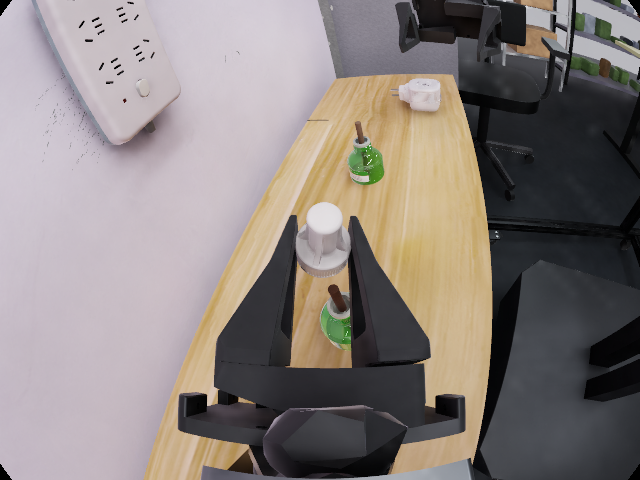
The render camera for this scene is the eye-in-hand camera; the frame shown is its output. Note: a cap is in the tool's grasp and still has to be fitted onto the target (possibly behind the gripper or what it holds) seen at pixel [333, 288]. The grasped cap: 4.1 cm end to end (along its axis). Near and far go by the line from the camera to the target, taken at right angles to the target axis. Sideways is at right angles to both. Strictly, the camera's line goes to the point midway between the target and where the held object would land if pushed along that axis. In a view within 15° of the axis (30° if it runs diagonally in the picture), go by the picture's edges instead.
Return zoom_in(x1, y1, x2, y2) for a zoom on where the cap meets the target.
zoom_in(280, 190, 390, 300)
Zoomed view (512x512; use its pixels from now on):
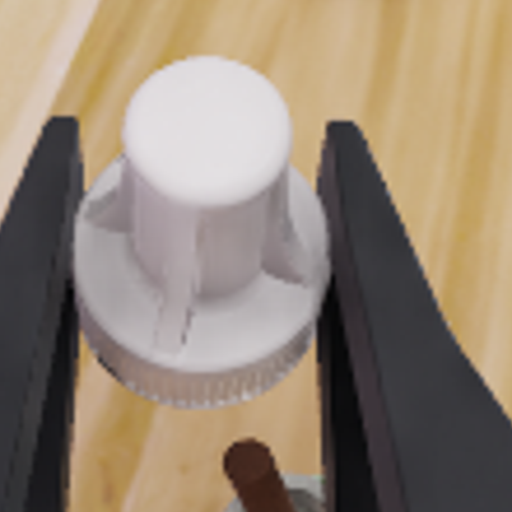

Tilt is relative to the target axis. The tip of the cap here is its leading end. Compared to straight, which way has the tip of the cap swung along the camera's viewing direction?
Away from the camera

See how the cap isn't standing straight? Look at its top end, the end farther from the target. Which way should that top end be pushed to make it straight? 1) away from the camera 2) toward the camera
1

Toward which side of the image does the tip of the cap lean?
Left

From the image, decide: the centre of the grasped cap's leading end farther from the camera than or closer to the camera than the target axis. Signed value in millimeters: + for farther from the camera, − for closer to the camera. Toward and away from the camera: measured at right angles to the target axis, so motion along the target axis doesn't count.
3.3

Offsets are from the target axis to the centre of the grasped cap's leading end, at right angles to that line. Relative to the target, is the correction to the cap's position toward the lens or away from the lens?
Toward the lens

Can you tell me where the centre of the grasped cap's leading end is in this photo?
[198, 290]

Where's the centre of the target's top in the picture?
[246, 460]

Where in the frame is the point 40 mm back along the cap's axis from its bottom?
[208, 128]

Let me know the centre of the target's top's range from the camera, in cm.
17.7 cm

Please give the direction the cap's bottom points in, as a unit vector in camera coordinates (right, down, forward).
[-0.01, 0.40, 0.92]

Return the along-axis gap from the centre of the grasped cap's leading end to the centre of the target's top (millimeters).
36.2 mm

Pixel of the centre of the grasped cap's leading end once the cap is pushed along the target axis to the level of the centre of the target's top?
[261, 430]
